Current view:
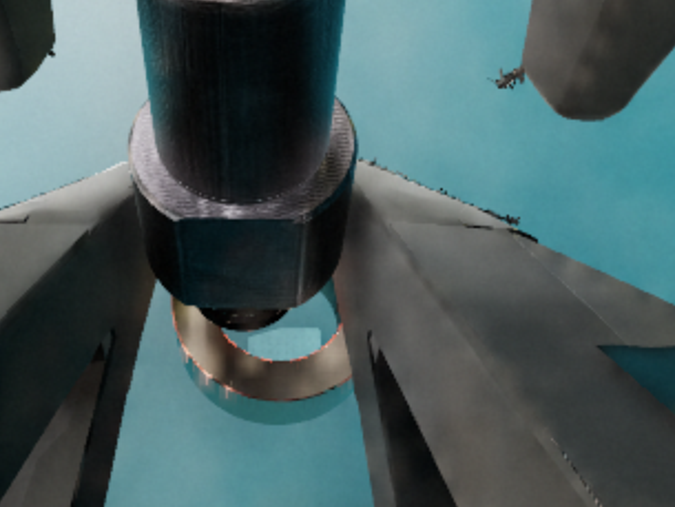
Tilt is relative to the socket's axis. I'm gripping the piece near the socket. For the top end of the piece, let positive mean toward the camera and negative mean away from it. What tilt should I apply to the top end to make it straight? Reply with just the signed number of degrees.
6

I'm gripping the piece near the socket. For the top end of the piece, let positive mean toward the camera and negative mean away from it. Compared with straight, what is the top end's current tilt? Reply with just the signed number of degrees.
-6

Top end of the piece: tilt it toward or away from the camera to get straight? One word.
toward

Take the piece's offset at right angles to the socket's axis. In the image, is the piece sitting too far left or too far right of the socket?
Left
